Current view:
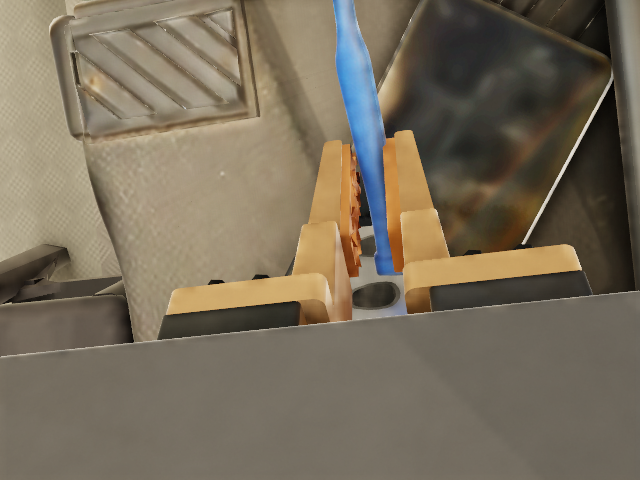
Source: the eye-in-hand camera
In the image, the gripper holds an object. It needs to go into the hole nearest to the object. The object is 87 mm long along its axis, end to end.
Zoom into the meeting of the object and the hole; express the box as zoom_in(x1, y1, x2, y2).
zoom_in(290, 160, 460, 330)
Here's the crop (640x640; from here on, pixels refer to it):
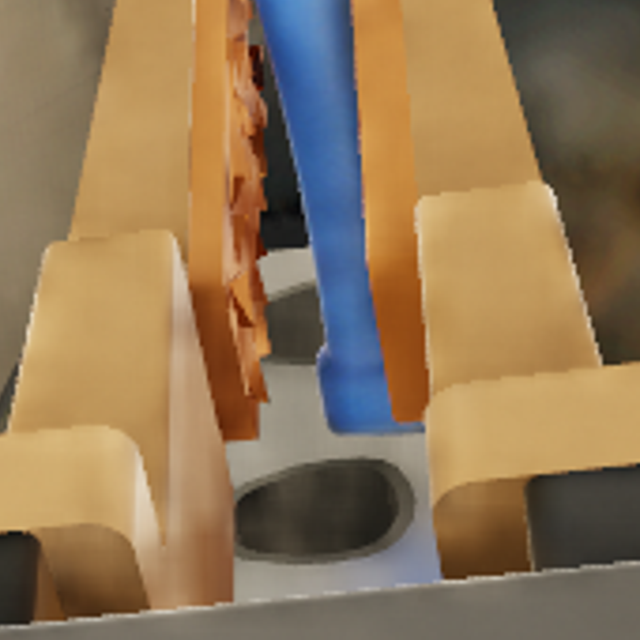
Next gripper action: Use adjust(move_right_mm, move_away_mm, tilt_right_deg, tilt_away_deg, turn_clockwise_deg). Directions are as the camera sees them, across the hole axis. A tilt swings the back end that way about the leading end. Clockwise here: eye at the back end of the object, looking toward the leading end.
adjust(-6.3, -1.8, 1, 5, 0)
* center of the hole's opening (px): (313, 511)
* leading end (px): (384, 433)
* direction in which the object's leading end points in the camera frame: [0.20, 0.72, 0.66]
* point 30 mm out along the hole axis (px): (251, 192)
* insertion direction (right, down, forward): [0.19, 0.78, 0.60]
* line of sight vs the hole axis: 48 degrees
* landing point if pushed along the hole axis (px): (392, 481)
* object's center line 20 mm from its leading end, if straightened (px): (348, 220)
